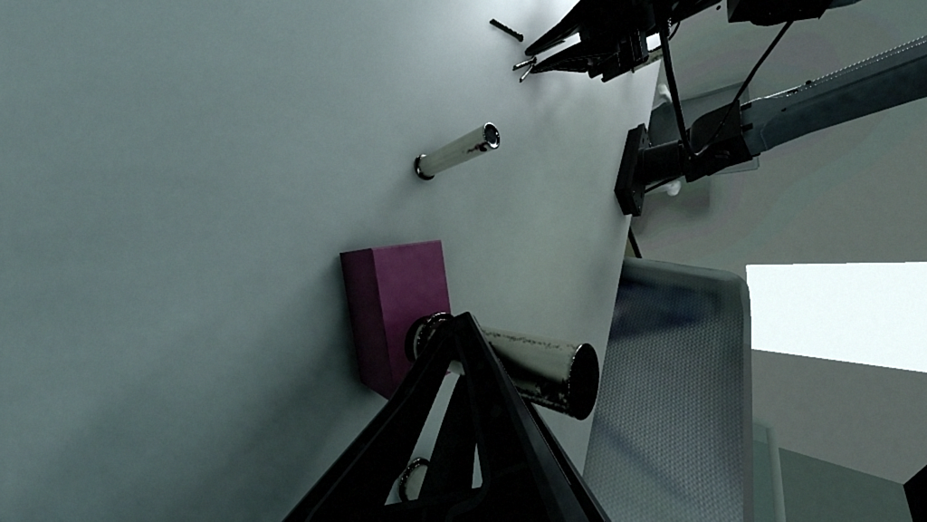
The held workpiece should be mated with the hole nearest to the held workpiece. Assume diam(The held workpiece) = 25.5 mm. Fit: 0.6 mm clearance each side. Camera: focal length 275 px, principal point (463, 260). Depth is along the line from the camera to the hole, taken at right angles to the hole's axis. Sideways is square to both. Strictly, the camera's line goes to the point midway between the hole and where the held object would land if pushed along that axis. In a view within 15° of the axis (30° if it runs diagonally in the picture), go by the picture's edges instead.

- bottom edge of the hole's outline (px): (418, 367)
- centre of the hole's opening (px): (426, 341)
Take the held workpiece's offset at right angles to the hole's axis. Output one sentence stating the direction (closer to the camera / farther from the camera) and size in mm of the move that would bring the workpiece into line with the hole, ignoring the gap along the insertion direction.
Move it 12.7 mm farther from the camera.
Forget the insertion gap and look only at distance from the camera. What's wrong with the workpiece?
Too close to the camera.
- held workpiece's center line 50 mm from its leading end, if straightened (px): (538, 368)
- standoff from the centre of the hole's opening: 23.3 mm
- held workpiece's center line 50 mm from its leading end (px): (538, 368)
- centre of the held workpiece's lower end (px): (437, 341)
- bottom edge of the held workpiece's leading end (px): (428, 371)
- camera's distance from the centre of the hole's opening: 15.3 cm
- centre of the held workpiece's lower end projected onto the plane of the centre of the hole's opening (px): (408, 333)
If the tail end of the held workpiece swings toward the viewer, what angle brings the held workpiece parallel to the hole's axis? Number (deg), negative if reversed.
0
